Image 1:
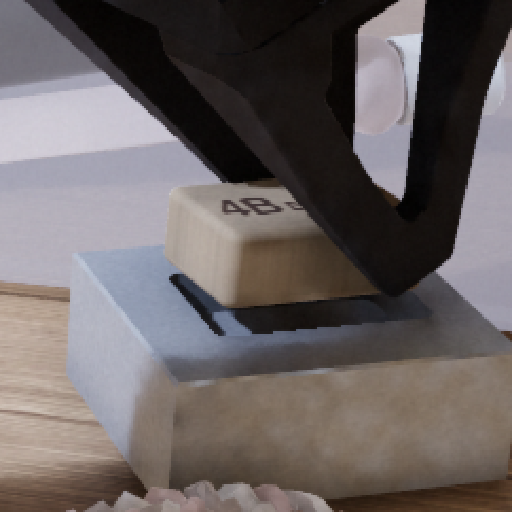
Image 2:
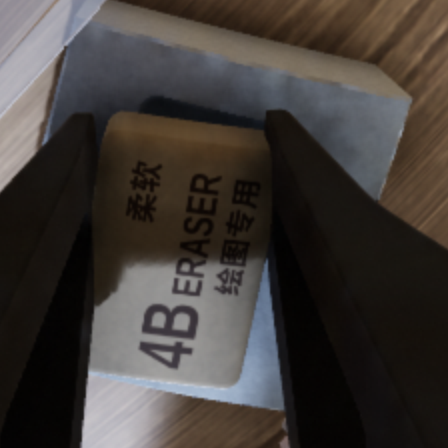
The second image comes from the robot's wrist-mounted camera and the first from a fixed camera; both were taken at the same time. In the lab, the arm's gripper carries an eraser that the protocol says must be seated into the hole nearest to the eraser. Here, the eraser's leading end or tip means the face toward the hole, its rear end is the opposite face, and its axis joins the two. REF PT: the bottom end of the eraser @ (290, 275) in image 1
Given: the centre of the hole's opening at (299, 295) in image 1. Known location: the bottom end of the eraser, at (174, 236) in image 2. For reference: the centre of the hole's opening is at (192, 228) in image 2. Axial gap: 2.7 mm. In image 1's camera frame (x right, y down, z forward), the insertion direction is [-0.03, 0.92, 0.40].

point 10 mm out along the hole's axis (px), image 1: (304, 242)
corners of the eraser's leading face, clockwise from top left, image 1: (158, 258), (350, 240), (423, 292), (224, 312)
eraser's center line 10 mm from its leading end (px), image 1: (296, 221)
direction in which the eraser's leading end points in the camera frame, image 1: [-0.07, 0.93, 0.36]
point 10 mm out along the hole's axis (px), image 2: (194, 256)
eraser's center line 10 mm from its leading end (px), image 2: (173, 262)
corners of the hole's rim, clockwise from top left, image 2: (144, 92), (309, 131), (236, 344), (82, 311)
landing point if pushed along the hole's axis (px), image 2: (174, 229)
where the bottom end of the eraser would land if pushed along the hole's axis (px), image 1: (288, 289)
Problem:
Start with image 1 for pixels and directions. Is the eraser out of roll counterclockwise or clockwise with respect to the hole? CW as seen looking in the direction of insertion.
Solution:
counterclockwise
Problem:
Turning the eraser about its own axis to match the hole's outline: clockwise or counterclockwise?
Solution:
clockwise
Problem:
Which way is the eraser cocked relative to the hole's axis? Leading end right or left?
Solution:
left
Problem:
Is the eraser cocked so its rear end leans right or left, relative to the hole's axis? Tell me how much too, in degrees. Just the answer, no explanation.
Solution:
2° right
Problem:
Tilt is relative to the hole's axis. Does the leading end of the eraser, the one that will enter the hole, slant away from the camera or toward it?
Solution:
toward
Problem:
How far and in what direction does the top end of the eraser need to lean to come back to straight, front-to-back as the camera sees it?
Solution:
3° toward the camera
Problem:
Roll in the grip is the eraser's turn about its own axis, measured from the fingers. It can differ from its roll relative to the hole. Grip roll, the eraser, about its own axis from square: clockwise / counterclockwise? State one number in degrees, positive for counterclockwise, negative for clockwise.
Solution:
-10
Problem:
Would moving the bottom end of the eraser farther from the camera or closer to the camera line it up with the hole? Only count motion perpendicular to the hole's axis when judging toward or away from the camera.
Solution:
closer
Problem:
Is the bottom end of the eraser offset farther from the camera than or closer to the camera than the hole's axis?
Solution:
farther
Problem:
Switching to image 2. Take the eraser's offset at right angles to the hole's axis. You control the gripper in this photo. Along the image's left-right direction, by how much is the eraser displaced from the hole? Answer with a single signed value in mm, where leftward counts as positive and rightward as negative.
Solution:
+2.8 mm
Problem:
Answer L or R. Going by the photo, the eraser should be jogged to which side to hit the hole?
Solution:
R
